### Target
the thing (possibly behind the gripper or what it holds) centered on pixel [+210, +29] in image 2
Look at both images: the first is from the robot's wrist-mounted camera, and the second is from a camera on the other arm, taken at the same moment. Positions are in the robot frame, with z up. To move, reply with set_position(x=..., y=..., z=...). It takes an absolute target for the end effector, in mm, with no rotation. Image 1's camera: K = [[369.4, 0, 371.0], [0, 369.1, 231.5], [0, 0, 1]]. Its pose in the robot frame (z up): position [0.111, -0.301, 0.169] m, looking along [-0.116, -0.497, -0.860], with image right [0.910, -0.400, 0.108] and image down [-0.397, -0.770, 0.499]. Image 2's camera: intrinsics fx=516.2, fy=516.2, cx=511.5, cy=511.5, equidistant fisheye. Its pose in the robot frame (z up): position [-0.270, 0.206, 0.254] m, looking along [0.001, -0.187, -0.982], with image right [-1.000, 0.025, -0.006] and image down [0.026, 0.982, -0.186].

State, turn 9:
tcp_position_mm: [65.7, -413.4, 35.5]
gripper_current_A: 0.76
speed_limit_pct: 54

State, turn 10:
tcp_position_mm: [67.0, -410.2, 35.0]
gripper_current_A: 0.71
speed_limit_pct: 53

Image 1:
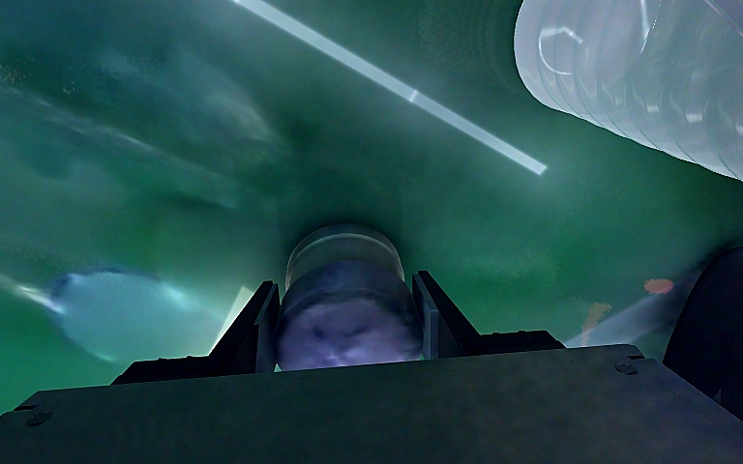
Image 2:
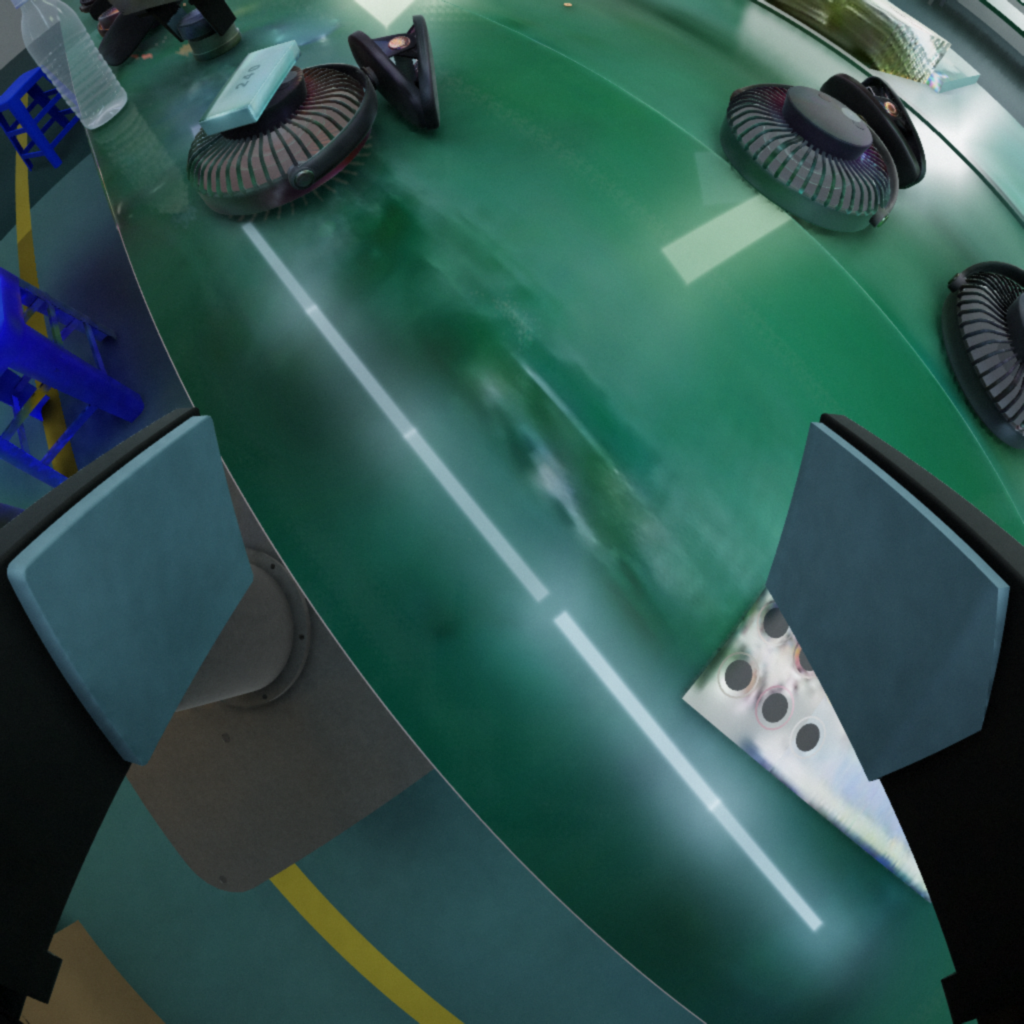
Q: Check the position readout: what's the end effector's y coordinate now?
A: -410.2 mm
